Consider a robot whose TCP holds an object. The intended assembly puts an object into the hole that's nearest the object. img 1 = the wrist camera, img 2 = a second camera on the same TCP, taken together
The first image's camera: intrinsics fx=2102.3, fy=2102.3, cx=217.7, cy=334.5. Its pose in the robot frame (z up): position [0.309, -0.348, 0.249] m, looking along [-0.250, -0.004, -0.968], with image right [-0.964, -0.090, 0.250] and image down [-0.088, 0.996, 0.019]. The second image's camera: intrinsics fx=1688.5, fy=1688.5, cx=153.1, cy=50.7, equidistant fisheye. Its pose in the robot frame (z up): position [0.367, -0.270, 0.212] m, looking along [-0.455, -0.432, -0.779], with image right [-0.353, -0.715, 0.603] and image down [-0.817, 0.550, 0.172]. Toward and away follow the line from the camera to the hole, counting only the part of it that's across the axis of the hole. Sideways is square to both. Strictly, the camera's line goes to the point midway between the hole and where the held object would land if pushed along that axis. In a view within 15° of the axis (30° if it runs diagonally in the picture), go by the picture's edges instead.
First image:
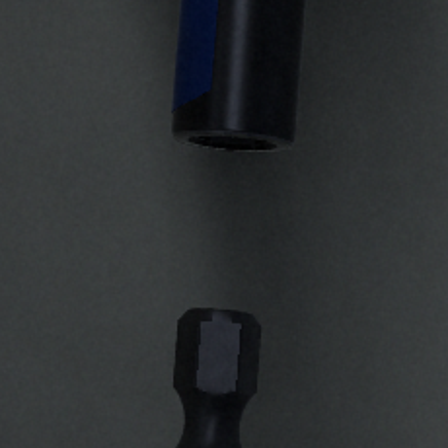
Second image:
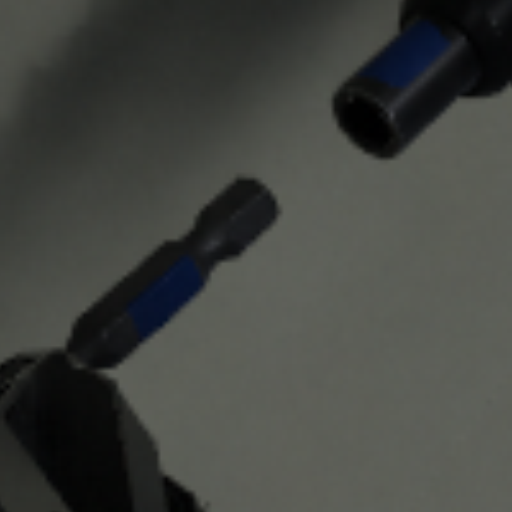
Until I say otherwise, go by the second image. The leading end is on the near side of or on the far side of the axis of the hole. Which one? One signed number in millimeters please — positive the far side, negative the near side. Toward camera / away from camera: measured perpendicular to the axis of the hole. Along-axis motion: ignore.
4.5
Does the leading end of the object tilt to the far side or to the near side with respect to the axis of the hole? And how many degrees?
0.9° to the near side
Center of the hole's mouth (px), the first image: [232, 143]
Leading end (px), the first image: [220, 310]
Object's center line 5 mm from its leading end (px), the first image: [216, 369]
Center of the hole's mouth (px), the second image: [365, 124]
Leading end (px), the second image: [261, 196]
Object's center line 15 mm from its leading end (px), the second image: [167, 280]
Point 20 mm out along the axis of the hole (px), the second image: [247, 232]
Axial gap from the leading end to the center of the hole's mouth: 13.6 mm
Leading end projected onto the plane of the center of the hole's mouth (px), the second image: [338, 126]
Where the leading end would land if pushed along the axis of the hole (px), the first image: [233, 151]
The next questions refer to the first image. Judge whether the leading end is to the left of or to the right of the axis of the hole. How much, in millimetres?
0.1 mm right
